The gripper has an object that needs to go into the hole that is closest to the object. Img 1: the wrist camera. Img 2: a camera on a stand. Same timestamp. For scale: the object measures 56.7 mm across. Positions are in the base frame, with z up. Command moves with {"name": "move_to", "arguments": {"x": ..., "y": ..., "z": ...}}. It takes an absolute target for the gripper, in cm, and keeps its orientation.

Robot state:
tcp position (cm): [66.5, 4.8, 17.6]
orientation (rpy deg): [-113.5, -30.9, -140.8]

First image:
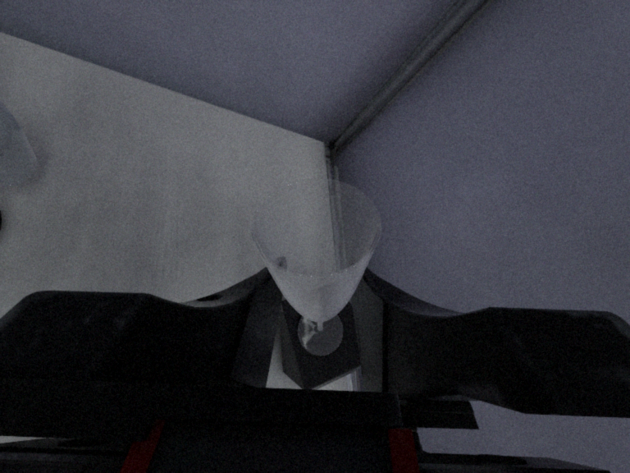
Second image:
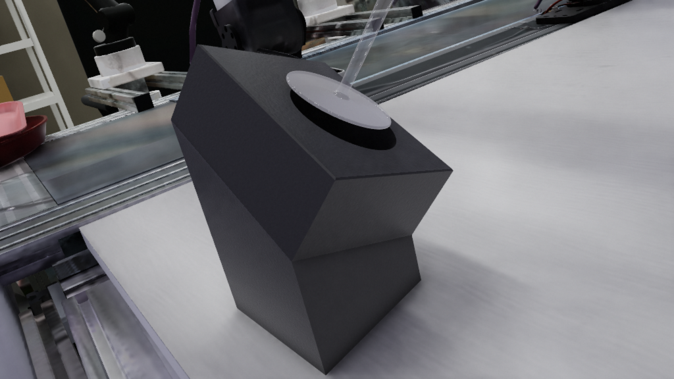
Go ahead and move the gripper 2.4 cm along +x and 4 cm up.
{"name": "move_to", "arguments": {"x": 68.9, "y": 4.8, "z": 21.6}}
